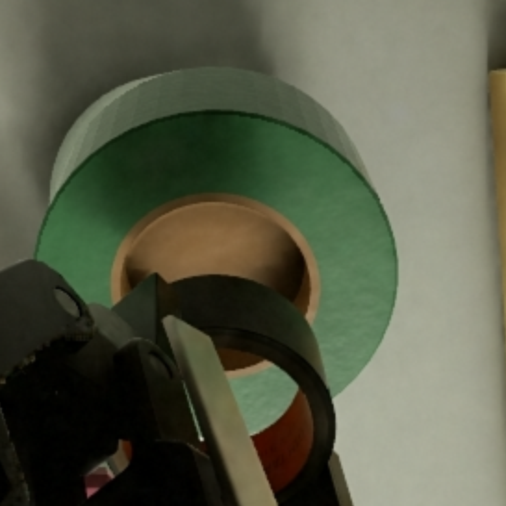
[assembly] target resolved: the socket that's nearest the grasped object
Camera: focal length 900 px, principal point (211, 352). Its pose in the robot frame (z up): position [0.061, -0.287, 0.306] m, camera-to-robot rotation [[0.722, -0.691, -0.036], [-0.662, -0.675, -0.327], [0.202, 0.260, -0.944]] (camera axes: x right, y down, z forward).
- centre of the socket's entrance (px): (215, 291)
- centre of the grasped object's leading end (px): (215, 370)
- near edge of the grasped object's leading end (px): (213, 271)
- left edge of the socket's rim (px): (119, 293)
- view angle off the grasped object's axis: 30°
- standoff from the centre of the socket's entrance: 31.7 mm
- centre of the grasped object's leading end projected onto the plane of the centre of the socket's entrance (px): (214, 302)
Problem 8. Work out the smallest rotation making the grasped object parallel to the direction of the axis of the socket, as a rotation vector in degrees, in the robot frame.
[2, -2, 0]
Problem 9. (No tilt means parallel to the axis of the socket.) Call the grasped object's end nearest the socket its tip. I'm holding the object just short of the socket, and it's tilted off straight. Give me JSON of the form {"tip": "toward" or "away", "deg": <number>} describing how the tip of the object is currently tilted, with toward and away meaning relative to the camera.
{"tip": "away", "deg": 3}
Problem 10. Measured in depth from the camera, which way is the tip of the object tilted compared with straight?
Away from the camera
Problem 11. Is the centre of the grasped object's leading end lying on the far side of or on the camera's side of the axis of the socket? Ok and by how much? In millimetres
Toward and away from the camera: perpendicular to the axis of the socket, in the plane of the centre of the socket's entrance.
far side, 3.0 mm
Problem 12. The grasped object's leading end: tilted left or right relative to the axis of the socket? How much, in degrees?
0°
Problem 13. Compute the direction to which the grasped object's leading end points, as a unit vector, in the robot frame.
[0.29, 0.04, -0.96]
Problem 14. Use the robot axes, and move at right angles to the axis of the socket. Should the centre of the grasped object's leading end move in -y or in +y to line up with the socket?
+y
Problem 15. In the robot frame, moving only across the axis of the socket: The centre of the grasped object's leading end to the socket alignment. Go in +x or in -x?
+x
